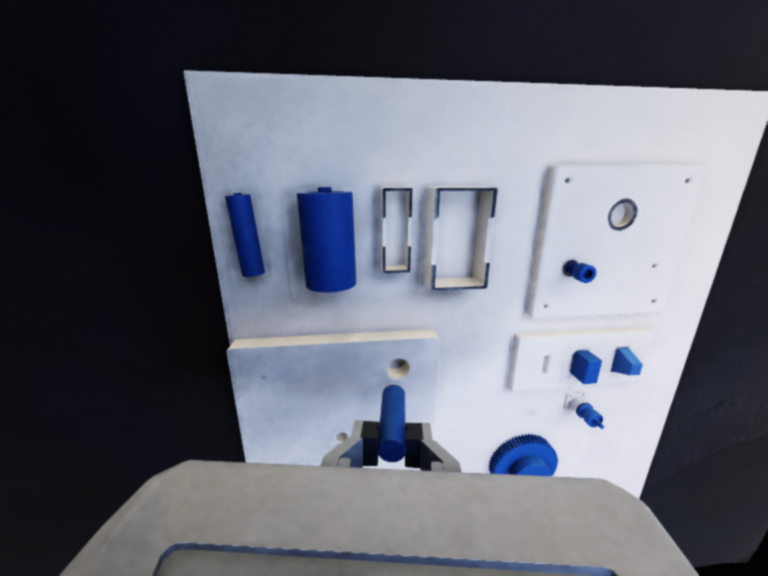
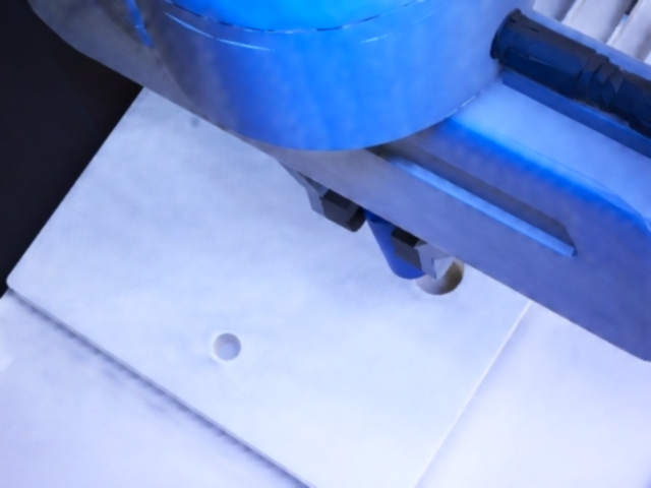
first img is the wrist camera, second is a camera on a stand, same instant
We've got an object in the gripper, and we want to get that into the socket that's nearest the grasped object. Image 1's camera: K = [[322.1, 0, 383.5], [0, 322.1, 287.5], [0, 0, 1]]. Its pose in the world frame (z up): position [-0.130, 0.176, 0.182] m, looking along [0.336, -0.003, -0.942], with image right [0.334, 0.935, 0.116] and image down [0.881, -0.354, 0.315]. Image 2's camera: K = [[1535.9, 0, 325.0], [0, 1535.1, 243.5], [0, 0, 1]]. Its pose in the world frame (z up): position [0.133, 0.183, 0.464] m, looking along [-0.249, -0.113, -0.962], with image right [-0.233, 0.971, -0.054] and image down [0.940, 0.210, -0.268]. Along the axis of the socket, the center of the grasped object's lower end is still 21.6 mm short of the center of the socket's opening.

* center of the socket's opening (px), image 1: [398, 368]
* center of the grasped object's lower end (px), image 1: [393, 394]
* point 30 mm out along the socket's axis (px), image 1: [405, 394]
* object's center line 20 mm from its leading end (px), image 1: [393, 414]
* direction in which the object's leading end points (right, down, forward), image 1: [0.05, -0.33, 0.94]
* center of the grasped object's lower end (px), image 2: [411, 256]
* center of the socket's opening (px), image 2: [437, 269]
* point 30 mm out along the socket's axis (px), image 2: [438, 244]
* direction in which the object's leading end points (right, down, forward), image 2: [0.20, 0.34, 0.92]
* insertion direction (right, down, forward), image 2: [0.05, 0.27, 0.96]
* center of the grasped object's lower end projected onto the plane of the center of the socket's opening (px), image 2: [411, 273]
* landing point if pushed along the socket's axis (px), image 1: [389, 375]

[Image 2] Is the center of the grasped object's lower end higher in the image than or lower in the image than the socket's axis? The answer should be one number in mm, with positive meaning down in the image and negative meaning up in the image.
1.3

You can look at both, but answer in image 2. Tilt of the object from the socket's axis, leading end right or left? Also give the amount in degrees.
8.5° right

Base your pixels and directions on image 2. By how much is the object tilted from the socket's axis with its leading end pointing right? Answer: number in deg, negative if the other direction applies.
8.5

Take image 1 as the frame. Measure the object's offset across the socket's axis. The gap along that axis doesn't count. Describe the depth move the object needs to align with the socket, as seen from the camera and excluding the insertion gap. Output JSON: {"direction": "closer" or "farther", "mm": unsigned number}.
{"direction": "closer", "mm": 4.1}

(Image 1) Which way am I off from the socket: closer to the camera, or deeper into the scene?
Deeper into the scene.

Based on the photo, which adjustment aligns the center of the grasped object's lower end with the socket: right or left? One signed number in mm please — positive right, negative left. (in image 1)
7.4

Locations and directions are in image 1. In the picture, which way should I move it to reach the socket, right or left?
right
